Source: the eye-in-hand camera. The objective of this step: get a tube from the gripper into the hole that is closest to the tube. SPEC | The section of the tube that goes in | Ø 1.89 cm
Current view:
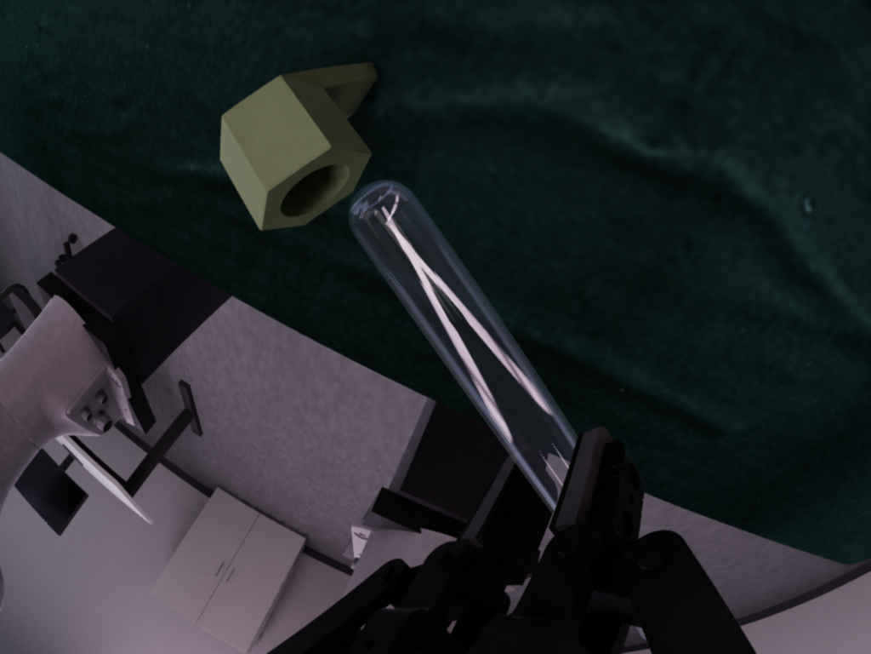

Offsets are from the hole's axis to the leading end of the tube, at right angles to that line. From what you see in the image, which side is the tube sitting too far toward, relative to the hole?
The right
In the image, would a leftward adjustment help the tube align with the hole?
Yes
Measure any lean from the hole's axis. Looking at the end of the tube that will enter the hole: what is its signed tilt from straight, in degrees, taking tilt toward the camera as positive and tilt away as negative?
5°
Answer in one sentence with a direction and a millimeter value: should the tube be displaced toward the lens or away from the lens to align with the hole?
It should be displaced 7 mm away from the lens.
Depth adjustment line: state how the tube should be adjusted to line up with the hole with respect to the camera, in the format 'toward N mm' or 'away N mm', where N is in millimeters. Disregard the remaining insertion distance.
away 7 mm
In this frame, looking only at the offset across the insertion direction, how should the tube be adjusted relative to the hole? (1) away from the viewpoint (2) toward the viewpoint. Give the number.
1
